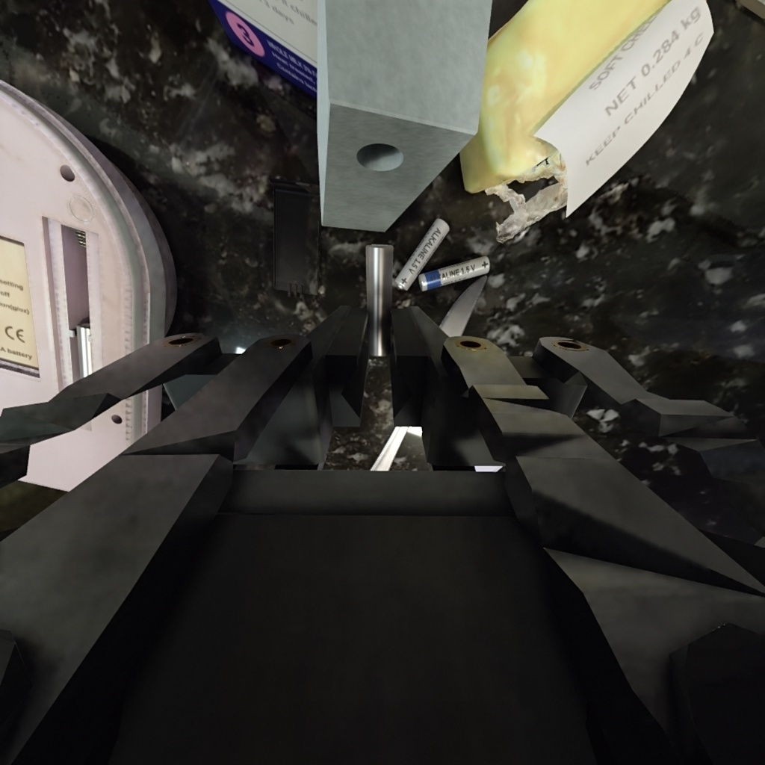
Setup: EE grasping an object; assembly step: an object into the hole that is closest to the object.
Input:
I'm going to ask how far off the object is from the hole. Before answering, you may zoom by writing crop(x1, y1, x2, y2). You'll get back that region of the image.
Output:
crop(220, 100, 500, 380)
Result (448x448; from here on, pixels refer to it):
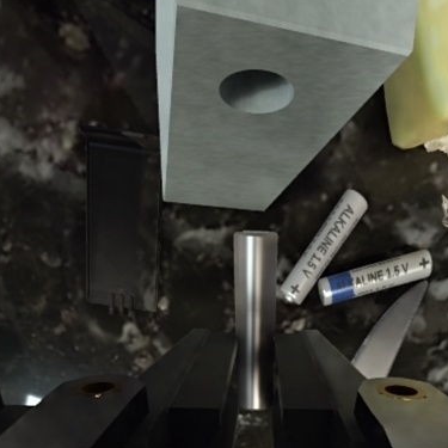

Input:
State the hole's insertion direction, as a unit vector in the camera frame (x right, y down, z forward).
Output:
[0.02, -0.95, -0.30]

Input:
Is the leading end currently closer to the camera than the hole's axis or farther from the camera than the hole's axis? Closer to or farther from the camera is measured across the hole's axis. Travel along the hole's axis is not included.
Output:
Farther

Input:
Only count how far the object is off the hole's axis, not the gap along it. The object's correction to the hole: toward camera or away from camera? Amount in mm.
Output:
Toward camera, 6.7 mm.

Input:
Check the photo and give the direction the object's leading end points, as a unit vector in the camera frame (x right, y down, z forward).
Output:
[0.01, -0.86, -0.50]

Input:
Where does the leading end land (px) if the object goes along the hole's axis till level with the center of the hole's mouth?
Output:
(257,111)

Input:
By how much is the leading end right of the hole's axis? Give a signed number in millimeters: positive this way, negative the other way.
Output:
0.3

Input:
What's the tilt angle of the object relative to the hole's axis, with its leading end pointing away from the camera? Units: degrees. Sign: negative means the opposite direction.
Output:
-12

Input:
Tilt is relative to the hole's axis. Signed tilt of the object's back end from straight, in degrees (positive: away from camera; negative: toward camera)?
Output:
+12°

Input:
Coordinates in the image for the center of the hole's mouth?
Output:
(256,93)

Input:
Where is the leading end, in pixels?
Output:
(255,231)

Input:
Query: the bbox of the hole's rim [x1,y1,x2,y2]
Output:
[218, 69, 293, 113]

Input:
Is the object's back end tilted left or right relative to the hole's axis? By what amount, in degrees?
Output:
1 deg right

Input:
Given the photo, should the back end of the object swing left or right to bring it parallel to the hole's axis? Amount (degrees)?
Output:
1 deg left

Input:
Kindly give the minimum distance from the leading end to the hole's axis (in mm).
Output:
6.7
